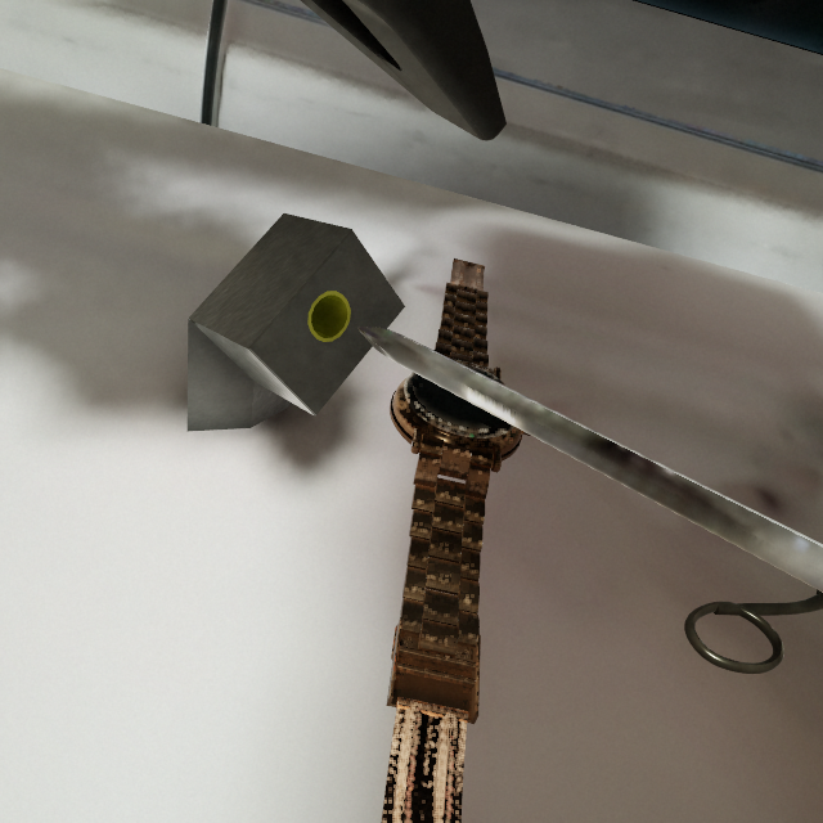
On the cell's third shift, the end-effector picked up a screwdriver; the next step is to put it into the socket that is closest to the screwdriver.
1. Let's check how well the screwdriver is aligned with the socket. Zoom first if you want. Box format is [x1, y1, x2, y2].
[270, 230, 440, 400]
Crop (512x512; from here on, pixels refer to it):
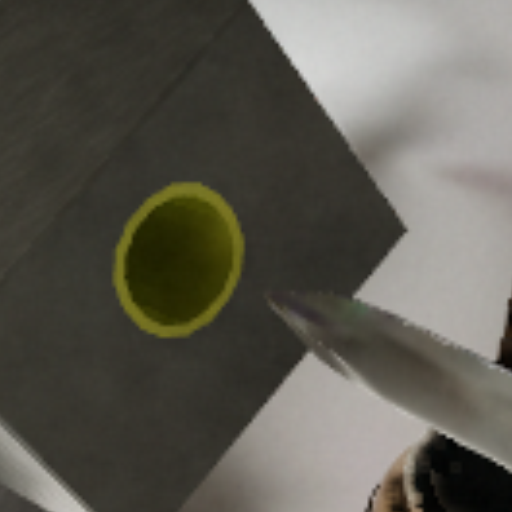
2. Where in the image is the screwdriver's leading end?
(268, 295)
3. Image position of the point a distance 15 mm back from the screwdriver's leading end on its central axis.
(412, 369)
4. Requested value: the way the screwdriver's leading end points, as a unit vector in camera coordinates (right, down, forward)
[-0.67, -0.40, 0.62]
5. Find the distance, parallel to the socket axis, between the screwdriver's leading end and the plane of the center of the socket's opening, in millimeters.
10.6 mm
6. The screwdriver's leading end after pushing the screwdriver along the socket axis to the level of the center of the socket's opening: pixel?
(180, 260)
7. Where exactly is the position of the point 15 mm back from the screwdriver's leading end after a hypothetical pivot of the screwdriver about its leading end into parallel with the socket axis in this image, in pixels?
(409, 350)
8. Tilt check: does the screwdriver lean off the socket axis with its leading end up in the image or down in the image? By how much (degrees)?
up, 4°
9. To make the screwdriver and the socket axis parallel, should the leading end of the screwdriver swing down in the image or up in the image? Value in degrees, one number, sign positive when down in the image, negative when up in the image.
+4
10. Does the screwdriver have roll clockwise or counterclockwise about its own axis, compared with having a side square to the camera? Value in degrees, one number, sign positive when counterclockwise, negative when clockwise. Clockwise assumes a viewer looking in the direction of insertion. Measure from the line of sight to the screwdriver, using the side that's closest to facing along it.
-26
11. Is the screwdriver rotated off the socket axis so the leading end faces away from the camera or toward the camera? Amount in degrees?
toward, 3°
